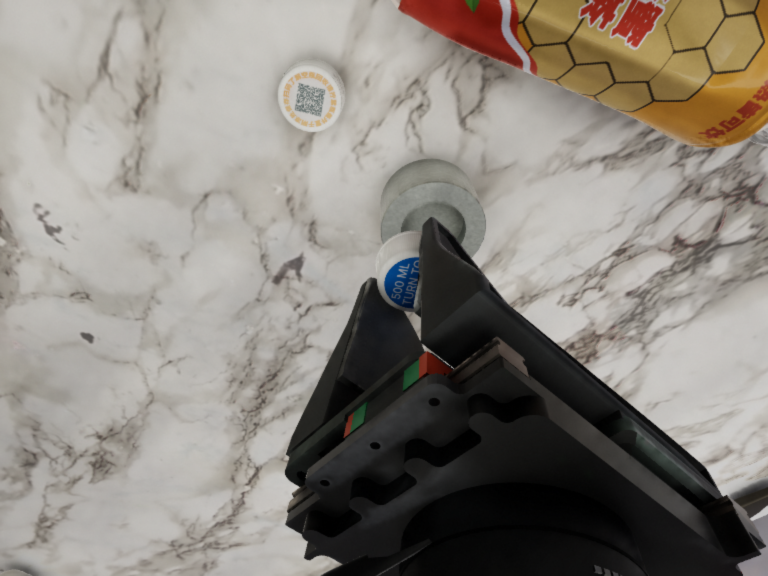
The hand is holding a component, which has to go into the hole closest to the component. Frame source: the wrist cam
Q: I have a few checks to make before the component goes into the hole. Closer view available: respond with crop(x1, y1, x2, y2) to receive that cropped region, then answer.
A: crop(310, 120, 530, 340)
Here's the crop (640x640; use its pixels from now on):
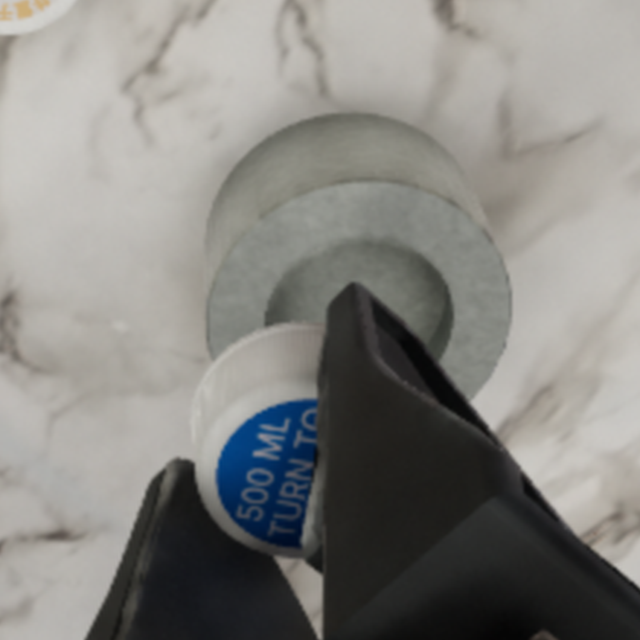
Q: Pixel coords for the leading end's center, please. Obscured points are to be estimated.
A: [299, 416]
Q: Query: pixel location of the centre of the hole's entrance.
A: [358, 324]
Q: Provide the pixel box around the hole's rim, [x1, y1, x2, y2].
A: [264, 237, 453, 405]
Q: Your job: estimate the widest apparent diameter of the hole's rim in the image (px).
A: 191 px
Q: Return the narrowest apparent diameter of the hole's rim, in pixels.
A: 166 px
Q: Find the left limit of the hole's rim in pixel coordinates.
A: [265, 340]
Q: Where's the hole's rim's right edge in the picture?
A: [453, 308]
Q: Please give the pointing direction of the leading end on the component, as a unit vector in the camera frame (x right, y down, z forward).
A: [-0.01, -0.58, 0.81]
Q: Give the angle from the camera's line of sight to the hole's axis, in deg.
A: 28.7 deg
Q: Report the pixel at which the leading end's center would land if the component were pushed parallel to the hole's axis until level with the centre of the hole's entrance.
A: [284, 288]
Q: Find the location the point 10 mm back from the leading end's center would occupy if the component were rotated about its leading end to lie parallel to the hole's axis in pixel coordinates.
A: [304, 455]
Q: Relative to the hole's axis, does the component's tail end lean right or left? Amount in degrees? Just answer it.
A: 0.0 deg
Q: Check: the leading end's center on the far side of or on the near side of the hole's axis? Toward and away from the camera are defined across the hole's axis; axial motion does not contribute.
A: near side
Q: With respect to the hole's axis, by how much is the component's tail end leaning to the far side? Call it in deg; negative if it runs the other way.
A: 0.8
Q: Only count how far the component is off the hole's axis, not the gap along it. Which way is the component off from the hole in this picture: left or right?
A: left
